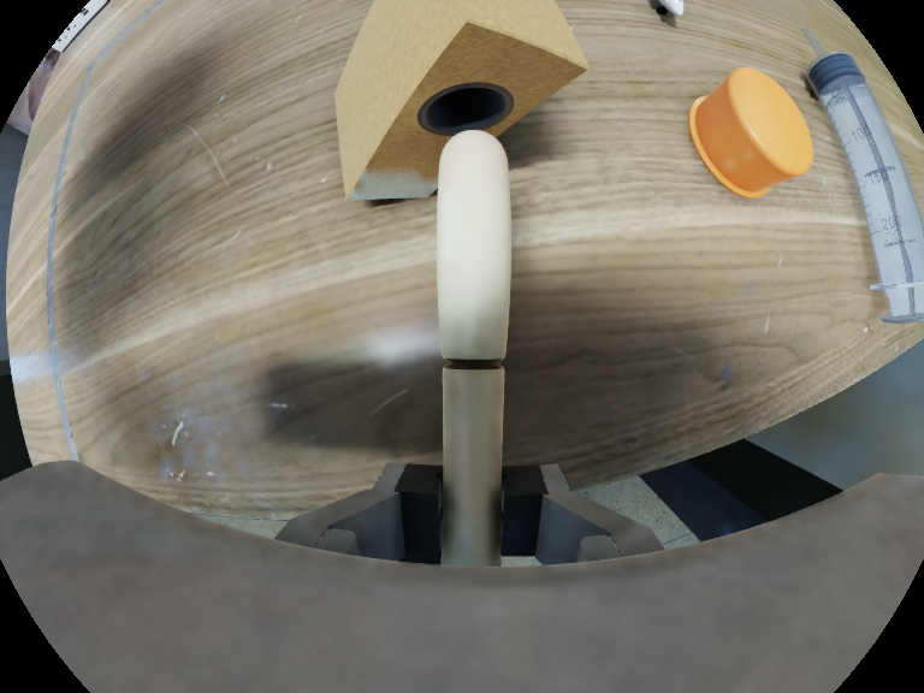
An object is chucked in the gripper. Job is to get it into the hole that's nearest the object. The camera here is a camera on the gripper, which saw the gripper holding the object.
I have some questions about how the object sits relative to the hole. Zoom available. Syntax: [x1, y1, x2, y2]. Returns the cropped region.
[320, 50, 680, 410]
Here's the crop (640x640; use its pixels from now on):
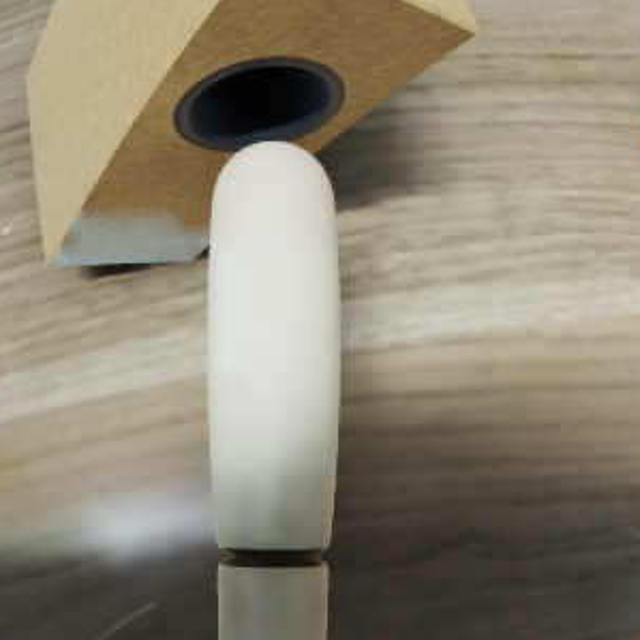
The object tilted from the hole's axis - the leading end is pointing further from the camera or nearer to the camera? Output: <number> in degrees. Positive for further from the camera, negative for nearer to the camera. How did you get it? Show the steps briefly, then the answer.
If it were straight, the object would be seen about 61° from end-on
It's seen about 56° from end-on
Its back end leans 61 - 56 = 5° nearer to the camera, so its leading end points further from the camera
Answer: 5
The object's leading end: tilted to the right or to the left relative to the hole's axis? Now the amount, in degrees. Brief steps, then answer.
Leading end at [273, 151]
50 mm back along its center line: [273, 510]
If it were straight, that would be at [351, 502]
The difference has a component of 76.0 px to the left
At about 7.96 px/mm, that's 76.0 / 7.96 = 9.5 mm
Its back end leans asin(9.5 / 50) = 11° that way, so its leading end points to the right
Answer: 11° right
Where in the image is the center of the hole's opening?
[260, 108]
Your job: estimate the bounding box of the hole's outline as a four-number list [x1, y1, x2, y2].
[187, 65, 331, 145]
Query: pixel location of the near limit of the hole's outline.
[249, 68]
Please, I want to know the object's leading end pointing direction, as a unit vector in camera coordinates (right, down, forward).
[0.01, -1.00, -0.01]
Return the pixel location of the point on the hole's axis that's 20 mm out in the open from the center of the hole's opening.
[290, 227]
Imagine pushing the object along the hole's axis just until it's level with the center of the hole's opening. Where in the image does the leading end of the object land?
[261, 109]
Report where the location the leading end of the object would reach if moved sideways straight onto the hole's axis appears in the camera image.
[271, 150]
